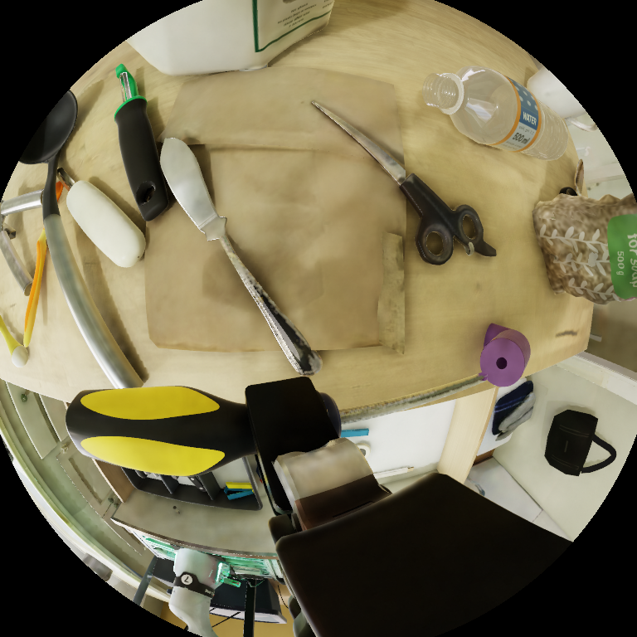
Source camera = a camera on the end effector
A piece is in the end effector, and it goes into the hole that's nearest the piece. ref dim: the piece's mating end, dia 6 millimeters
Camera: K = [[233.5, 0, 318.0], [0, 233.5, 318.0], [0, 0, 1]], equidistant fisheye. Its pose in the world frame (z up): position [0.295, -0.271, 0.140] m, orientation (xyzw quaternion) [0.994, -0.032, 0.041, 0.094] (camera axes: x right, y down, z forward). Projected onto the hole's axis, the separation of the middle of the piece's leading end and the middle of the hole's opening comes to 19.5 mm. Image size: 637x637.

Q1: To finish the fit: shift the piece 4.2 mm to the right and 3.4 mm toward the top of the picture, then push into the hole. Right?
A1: Not yet. Swing the piece's tail end 13° to the right and 5° toward the bottom of the picture, pivoting on its leading end. Then make that move, and push it straight in.

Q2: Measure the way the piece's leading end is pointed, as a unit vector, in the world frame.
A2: [0.96, -0.10, -0.25]

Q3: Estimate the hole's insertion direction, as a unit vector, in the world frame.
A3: [0.89, 0.00, -0.45]

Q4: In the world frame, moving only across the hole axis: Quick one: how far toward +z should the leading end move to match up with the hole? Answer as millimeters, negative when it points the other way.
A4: 4.1

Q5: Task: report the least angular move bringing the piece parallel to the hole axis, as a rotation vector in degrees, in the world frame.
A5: [3, 12, 5]

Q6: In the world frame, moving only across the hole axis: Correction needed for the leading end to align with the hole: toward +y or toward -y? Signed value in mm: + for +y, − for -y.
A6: 3.0

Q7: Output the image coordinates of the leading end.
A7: (486, 375)

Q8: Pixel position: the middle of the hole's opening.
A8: (501, 363)

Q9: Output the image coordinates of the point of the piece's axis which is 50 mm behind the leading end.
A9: (435, 393)

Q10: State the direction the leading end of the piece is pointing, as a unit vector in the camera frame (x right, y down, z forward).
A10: [0.94, -0.01, 0.34]

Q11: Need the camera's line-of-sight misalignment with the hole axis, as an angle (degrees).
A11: 23°

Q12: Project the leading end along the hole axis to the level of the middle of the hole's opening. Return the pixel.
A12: (495, 365)

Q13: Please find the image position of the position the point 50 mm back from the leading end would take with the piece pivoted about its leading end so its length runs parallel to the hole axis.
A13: (450, 411)
